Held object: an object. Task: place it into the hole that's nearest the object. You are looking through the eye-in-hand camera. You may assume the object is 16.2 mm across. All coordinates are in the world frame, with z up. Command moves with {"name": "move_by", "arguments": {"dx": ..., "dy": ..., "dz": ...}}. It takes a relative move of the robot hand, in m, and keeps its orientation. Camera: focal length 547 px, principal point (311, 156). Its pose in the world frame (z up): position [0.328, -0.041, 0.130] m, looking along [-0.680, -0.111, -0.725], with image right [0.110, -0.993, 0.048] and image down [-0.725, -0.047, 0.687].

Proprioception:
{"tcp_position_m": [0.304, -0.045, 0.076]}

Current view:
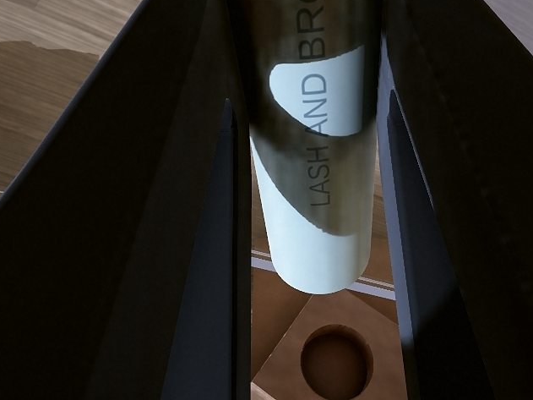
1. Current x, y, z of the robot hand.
[0.304, -0.045, 0.076]

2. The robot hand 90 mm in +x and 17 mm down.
{"name": "move_by", "arguments": {"dx": 0.090, "dy": 0.000, "dz": -0.017}}

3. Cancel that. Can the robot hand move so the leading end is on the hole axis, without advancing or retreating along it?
{"name": "move_by", "arguments": {"dx": 0.000, "dy": -0.014, "dz": 0.000}}
